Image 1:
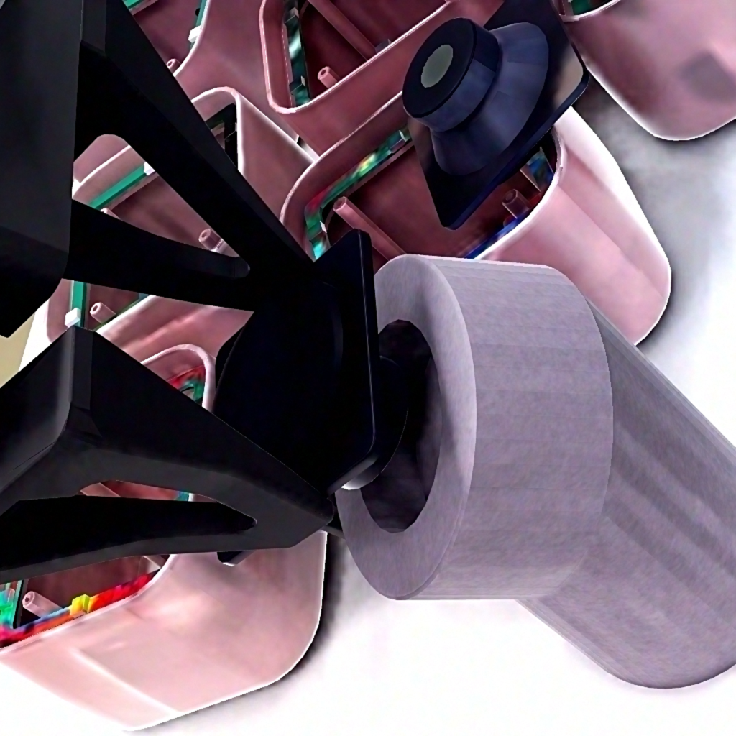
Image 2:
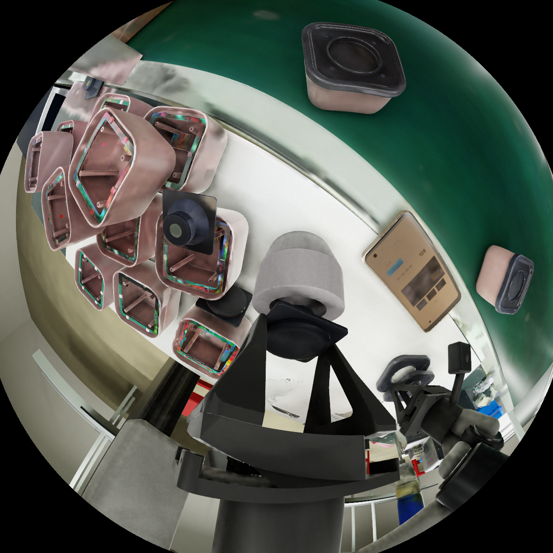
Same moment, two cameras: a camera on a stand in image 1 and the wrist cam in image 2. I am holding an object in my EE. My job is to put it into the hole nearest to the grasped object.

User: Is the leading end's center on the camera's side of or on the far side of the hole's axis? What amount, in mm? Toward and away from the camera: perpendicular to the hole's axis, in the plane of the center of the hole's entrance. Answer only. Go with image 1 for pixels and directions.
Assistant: 0 mm
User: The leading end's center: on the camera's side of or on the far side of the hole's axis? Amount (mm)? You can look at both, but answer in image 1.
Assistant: 0 mm
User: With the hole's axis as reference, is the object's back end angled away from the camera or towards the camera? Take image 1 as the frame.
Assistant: towards
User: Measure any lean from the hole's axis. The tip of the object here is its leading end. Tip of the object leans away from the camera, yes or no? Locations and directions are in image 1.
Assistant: Yes
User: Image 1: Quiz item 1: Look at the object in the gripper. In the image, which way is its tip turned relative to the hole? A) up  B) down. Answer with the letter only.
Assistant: B
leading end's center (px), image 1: (368, 424)
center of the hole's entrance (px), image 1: (395, 426)
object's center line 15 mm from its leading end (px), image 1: (308, 403)
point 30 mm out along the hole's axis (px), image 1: (257, 420)
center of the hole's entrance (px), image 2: (297, 309)
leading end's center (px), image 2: (296, 316)
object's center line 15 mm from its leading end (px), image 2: (295, 333)
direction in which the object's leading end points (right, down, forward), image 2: [0.11, -0.62, 0.77]
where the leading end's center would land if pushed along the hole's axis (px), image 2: (297, 309)
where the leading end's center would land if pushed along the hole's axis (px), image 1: (394, 425)
